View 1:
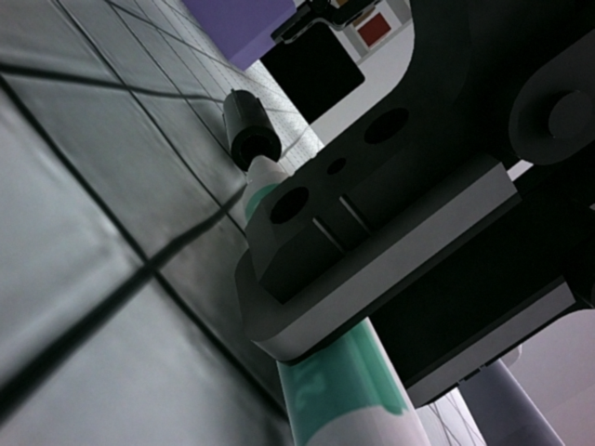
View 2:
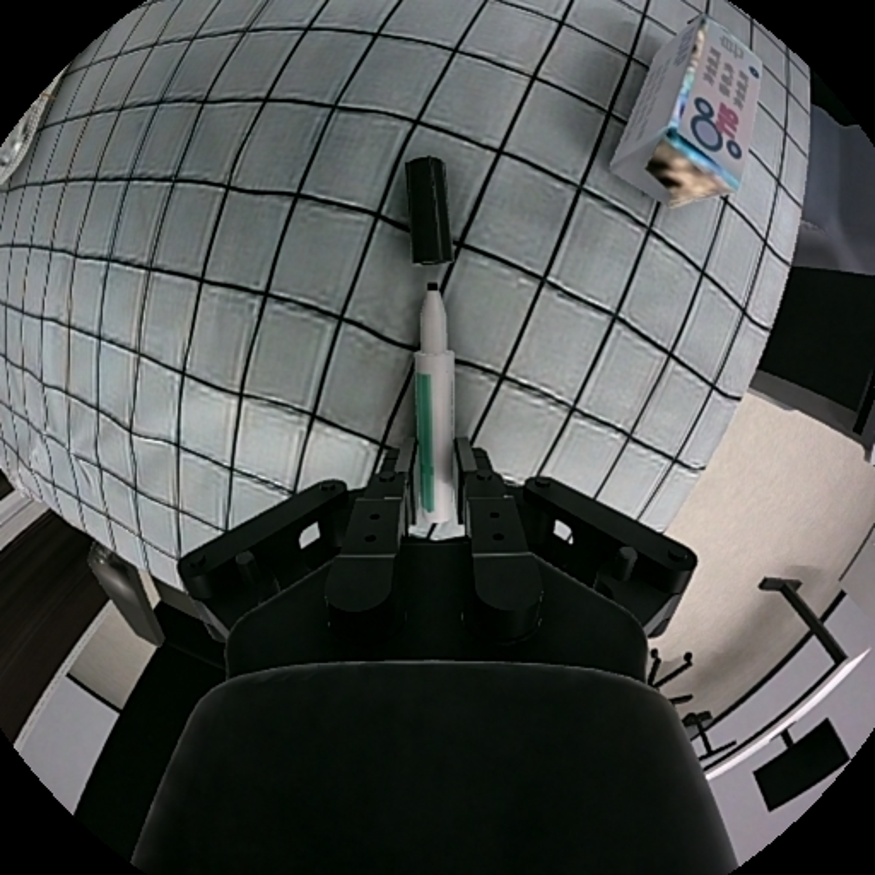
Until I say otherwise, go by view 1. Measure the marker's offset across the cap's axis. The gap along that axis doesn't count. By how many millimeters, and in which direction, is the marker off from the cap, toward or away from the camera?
0.7 mm toward the camera
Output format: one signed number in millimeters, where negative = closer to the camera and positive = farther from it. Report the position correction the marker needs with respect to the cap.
0.7
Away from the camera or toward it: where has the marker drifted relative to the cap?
Toward it
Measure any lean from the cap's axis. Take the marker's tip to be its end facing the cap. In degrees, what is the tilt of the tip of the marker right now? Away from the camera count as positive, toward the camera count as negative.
+3.3°
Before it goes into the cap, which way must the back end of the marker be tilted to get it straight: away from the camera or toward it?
The back end must be tilted 3.3° away from the camera.
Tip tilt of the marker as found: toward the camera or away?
As found, the tip is tilted 3.3° away from the camera.
